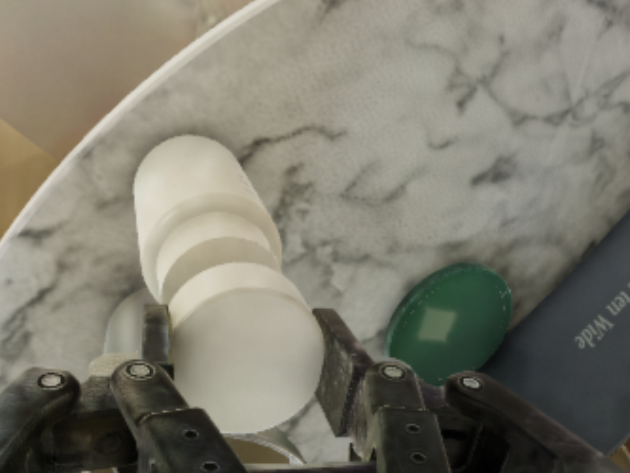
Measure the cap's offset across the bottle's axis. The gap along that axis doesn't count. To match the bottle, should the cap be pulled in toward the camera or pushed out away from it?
Pulled in
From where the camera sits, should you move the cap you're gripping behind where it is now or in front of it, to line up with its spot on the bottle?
In front
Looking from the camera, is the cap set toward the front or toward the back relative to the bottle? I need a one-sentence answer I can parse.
It is set toward the back.
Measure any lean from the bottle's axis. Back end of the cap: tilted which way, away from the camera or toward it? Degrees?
Toward the camera, 9°
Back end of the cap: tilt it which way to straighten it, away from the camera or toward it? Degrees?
Away from the camera, 9°
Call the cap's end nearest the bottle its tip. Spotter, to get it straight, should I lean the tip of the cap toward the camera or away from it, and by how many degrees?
Toward the camera, 9°
